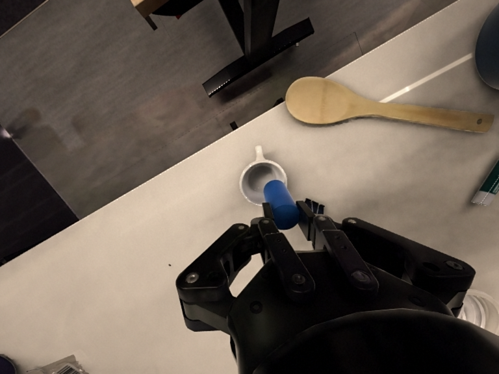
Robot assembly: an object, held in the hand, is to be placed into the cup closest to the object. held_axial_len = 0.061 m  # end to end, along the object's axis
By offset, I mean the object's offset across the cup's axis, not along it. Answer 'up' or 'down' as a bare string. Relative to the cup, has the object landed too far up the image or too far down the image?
down
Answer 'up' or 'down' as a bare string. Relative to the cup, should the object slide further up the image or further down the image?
up
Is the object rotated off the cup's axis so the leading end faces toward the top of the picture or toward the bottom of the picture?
Up
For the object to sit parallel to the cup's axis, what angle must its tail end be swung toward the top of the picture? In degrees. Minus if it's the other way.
11
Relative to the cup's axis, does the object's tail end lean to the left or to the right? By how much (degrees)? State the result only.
1° right
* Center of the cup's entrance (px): [263, 184]
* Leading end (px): [274, 190]
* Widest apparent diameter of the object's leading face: 23 px
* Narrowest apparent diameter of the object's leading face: 21 px
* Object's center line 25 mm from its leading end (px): [278, 199]
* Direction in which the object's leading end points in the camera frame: [-0.02, -0.40, 0.92]
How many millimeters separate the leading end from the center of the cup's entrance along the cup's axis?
Hard to tell when looking along the axis: roughly 0 to 13 mm. A side view would help.
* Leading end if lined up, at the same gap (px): [264, 185]
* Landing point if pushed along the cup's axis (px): [274, 188]
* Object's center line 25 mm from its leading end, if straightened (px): [278, 195]
